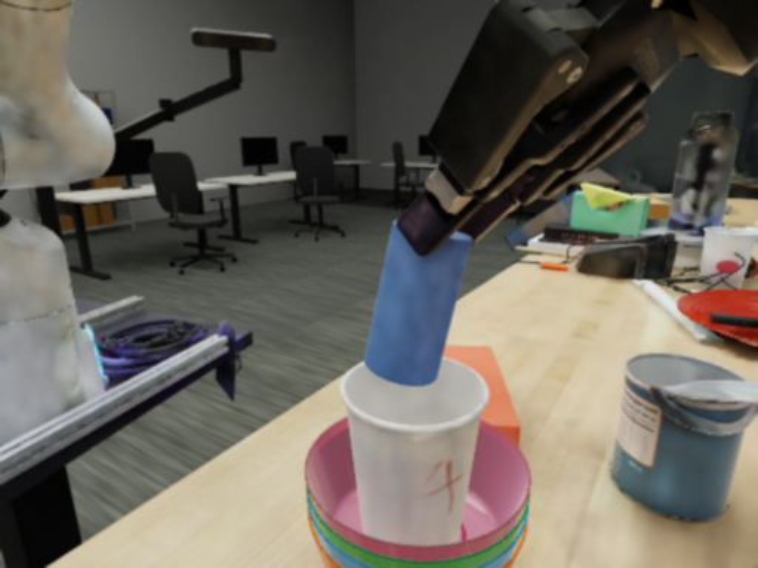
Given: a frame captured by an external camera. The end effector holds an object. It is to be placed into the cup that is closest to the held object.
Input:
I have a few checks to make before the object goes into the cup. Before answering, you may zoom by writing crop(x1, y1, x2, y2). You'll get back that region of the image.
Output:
crop(210, 220, 500, 510)
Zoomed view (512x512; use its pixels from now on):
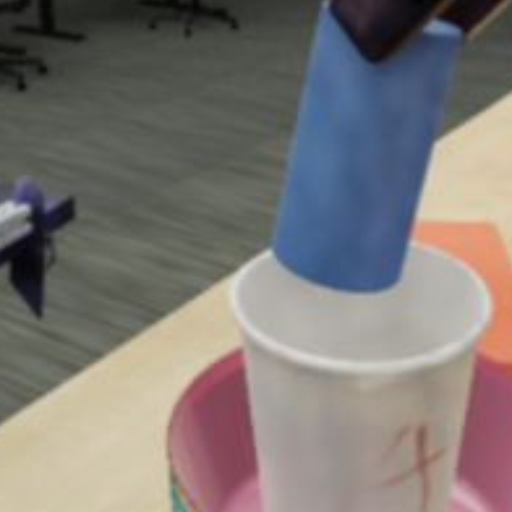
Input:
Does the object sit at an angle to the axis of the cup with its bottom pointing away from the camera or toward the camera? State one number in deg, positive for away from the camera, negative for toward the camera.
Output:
-1
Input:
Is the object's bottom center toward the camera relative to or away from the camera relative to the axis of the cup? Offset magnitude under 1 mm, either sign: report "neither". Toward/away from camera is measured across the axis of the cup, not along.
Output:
Away
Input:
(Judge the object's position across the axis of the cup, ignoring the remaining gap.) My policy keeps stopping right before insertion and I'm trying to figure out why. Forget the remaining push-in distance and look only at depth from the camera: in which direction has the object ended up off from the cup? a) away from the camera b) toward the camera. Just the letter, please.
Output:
a
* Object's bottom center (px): [335, 260]
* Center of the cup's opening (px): [358, 290]
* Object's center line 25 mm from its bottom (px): [354, 183]
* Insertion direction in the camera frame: [0.00, 0.96, 0.28]
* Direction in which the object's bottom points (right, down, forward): [-0.21, 0.94, 0.27]
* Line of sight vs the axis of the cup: 62 degrees
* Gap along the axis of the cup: 7 mm
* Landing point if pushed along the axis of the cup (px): [335, 280]
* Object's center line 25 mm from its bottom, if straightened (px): [336, 182]
